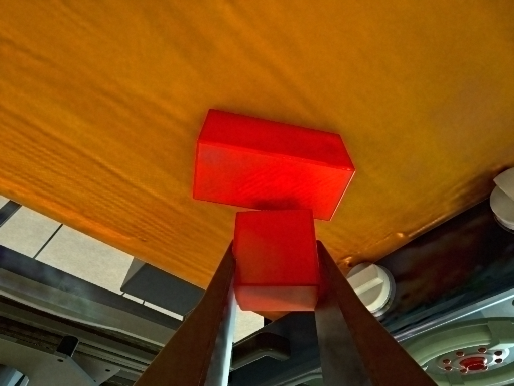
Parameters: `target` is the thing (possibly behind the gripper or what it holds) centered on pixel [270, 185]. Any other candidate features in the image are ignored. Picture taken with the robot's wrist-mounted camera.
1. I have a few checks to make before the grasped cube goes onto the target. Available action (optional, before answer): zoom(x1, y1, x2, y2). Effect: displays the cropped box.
zoom(110, 60, 430, 380)
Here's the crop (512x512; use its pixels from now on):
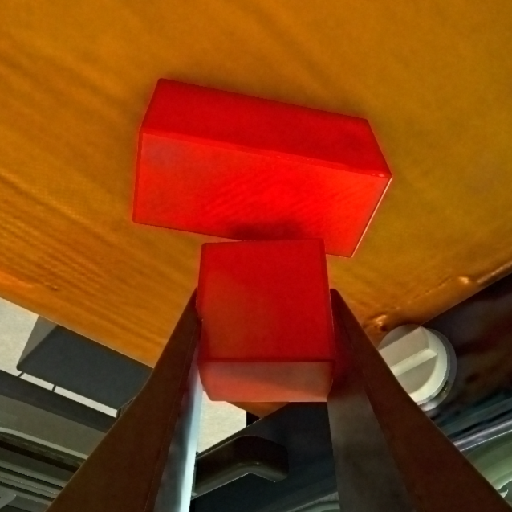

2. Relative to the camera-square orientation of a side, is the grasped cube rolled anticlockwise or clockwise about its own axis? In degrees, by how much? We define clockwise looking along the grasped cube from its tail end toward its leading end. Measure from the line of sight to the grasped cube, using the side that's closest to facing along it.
3° anticlockwise

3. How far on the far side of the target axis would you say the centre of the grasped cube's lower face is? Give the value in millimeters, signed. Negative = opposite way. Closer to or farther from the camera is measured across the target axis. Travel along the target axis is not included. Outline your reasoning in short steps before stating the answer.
Leading end at (265, 269), target at (256, 201)
Gap along the axis ≈ 6.0 mm
Pushed straight on, it lands at (264, 254)
Its miss has a component of 52.9 px further from the camera
Scale that way ≈ 2.9 px/mm
Offset = 52.9 / 2.9 = 18.2 mm
Final answer: 18.2

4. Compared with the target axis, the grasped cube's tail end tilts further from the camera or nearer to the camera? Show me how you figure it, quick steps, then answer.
If it were straight, the grasped cube would be seen about 46° from end-on
It's seen about 60° from end-on
Its tail end leans 60 - 46 = 14° further from the camera, so its leading end points nearer to the camera
Final answer: Further

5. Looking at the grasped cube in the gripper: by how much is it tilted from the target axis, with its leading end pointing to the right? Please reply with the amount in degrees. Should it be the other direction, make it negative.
2

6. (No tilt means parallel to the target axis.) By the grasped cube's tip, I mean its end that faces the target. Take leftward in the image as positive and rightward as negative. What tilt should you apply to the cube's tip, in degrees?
2°

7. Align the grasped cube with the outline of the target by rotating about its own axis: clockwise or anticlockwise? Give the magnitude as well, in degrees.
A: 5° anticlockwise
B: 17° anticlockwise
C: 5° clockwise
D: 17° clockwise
D

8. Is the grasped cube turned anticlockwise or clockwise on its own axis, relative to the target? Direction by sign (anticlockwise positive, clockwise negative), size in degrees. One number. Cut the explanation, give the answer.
17

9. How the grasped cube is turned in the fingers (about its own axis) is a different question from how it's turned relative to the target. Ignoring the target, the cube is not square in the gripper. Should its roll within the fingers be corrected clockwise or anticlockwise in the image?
Clockwise

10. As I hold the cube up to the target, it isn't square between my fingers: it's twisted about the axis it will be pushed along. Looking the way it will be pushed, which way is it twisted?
Counterclockwise

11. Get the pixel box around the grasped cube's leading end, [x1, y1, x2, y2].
[200, 236, 325, 296]

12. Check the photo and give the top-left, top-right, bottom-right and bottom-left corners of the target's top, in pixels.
(137, 127), (396, 175), (352, 261), (130, 224)

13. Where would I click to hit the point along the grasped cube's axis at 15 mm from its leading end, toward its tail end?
(265, 323)

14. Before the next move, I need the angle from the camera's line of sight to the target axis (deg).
37

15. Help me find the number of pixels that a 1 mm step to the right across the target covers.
4.0

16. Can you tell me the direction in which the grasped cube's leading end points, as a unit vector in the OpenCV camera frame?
[0.03, -0.79, 0.61]

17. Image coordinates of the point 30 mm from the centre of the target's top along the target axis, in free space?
(259, 293)

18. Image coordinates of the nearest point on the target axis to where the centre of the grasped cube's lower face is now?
(257, 216)

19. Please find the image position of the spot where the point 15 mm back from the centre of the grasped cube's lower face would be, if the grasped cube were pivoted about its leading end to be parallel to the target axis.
(267, 315)
